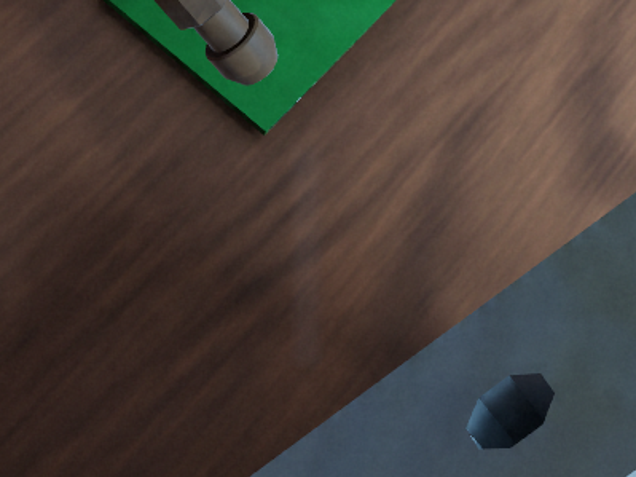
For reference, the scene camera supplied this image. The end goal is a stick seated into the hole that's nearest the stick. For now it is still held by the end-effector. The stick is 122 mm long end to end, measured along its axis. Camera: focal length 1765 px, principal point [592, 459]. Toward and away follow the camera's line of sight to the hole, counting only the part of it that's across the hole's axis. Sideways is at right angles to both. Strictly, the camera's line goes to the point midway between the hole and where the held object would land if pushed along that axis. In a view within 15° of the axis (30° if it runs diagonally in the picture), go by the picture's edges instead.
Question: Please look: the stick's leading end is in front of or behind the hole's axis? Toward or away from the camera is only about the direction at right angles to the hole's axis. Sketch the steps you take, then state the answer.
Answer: Leading end at [259, 69], hole at [510, 410]
Gap along the axis ≈ 66.1 mm
Pushed straight in, it lands at [514, 395]
Its miss has a component of 9.7 px away from the viewer
Scale that way ≈ 4.24 px/mm
Offset = 9.7 / 4.24 = 2.3 mm
Answer: behind
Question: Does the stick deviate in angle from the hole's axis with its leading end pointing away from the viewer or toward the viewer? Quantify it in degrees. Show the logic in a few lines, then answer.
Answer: If it were straight, the stick would be seen about 64° from end-on
It's seen about 63° from end-on
Its back end leans 64 - 63 = 1° toward the viewer, so its leading end points away from the viewer
Answer: away, 1 degree
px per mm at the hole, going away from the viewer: 4.3
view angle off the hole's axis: 51 degrees
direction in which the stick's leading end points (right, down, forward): [0.48, 0.55, 0.69]
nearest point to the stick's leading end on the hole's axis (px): [253, 85]
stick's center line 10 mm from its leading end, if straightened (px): [212, 8]
